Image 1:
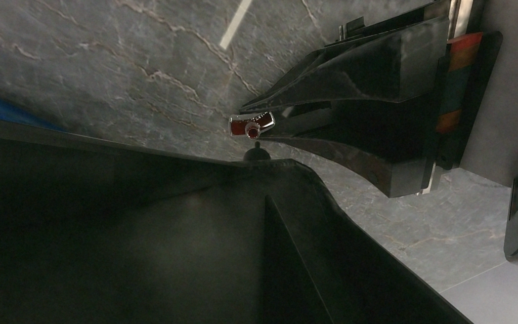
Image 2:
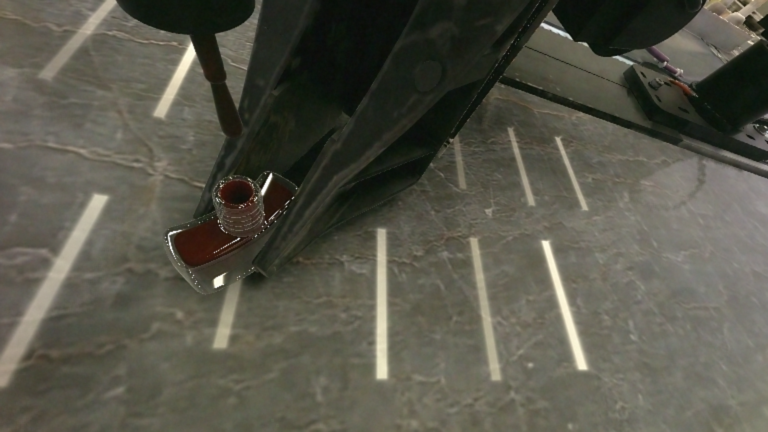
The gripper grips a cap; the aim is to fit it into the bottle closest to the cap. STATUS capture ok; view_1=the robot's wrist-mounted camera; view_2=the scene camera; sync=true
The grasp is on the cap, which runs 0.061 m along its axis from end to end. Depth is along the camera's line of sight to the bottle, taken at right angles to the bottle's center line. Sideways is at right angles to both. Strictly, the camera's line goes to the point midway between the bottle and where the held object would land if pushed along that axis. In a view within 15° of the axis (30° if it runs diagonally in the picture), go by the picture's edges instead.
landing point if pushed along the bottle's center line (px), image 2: [243, 189]
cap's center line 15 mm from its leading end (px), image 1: [257, 152]

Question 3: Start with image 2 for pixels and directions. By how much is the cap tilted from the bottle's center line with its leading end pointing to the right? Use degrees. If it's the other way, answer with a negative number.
5

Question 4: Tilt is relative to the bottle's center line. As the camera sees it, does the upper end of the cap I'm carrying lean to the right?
No
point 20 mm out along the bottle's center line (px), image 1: [254, 142]
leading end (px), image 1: [257, 143]
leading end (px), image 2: [233, 132]
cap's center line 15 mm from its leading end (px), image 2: [212, 66]
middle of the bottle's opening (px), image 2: [236, 192]
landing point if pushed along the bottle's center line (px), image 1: [255, 133]
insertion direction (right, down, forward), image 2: [-0.31, 0.46, 0.83]

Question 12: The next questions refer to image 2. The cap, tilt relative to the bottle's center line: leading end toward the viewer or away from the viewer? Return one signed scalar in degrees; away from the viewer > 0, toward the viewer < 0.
1
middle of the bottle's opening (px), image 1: [253, 133]
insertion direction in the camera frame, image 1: [-0.09, -0.48, 0.87]
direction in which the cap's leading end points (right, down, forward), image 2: [-0.24, 0.42, 0.87]
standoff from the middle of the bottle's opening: 21.0 mm
